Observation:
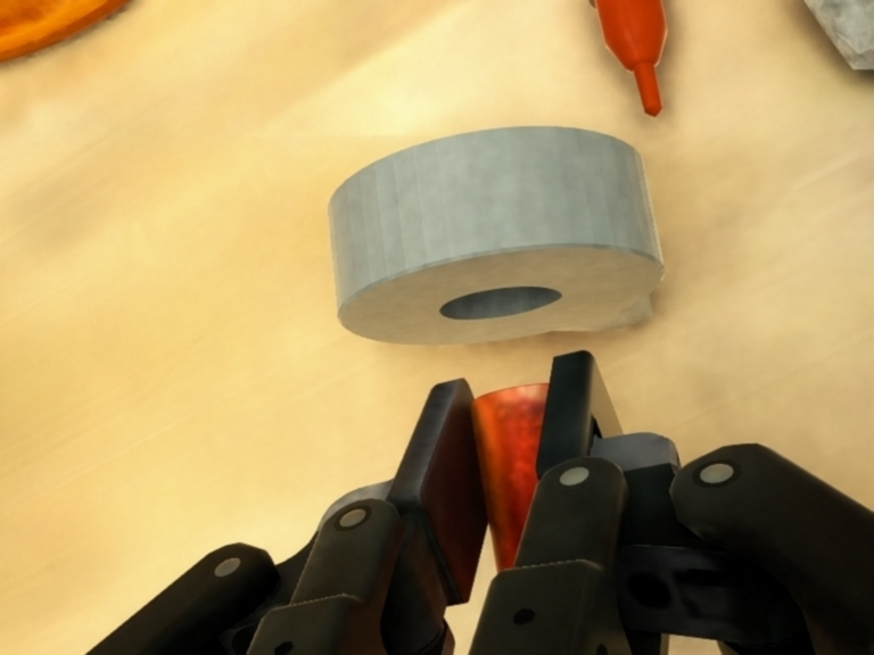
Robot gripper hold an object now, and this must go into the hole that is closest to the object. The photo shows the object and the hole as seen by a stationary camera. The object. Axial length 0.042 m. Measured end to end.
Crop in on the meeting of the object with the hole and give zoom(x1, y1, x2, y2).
zoom(340, 170, 670, 500)
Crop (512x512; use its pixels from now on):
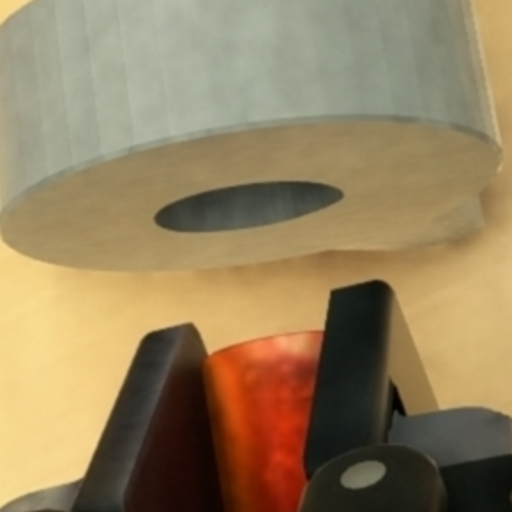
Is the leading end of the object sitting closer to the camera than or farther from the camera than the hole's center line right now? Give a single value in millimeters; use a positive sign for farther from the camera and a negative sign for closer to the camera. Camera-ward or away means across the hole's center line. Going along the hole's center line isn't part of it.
-13
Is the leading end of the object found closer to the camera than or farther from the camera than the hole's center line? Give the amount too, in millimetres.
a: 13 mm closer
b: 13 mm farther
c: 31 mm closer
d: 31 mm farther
a
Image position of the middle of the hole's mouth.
(248, 207)
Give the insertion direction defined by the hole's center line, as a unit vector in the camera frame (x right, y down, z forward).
[-0.12, -0.96, 0.25]
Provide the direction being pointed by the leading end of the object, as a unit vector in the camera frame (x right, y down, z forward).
[-0.14, -0.96, 0.26]
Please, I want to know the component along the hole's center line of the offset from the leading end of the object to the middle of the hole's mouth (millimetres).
21
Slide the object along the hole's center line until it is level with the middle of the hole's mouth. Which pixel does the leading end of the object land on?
(261, 176)
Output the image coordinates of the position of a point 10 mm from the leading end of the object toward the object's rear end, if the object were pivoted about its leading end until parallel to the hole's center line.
(299, 433)
